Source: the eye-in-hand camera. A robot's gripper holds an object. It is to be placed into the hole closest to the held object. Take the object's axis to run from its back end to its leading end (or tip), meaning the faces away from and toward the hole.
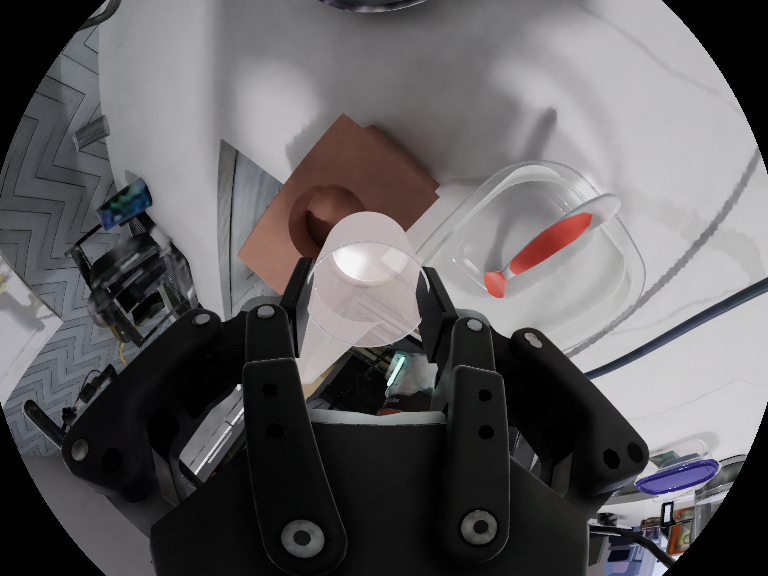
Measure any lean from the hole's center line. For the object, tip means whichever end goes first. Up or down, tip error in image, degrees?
Up 11°
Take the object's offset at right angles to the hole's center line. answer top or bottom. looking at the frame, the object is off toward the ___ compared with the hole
bottom
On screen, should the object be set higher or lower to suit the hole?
higher
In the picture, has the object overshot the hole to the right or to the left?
It has overshot to the right.
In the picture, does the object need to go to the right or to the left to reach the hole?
It needs to go to the left.
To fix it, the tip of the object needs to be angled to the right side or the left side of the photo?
It needs to be angled to the right side.
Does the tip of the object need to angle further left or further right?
Further right
